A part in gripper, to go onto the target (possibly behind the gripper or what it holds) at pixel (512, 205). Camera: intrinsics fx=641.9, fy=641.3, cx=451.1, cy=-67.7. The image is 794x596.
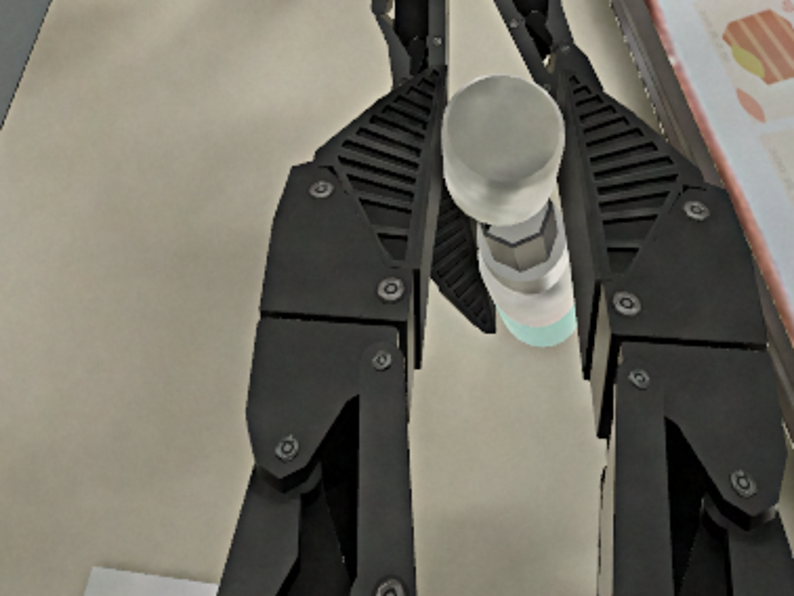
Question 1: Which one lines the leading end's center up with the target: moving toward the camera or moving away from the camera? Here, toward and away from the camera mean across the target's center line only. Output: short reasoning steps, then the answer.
Leading end at (499, 167), target at (512, 205)
Gap along the axis ≈ 33.7 mm
Pushed straight on, it lands at (513, 214)
Its miss has a component of 8.1 px toward the camera
Scale that way ≈ 3.27 px/mm
Offset = 8.1 / 3.27 = 2.5 mm
Answer: away
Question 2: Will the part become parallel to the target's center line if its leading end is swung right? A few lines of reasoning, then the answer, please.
Leading end at (499, 167)
20 mm back along its center line: (502, 135)
If it were straight, that would be at (489, 133)
The difference has a component of 12.2 px right
At about 4.0 px/mm, that's 12.2 / 4.0 = 3.0 mm
Its rear end leans asin(3.0 / 20) = 9° that way, so its leading end points left
Answer: yes
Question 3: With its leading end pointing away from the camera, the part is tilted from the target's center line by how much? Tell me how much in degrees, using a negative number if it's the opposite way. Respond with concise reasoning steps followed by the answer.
If it were straight, the part would be seen about 25° from end-on
It's seen about 22° from end-on
Its rear end leans 25 - 22 = 3° toward the camera, so its leading end points away from the camera
Answer: +3
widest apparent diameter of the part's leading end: 113 px
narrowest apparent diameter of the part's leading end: 108 px
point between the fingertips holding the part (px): (501, 110)
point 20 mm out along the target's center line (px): (504, 179)
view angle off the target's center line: 22°
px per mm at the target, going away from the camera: 3.2
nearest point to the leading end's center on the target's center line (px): (498, 159)
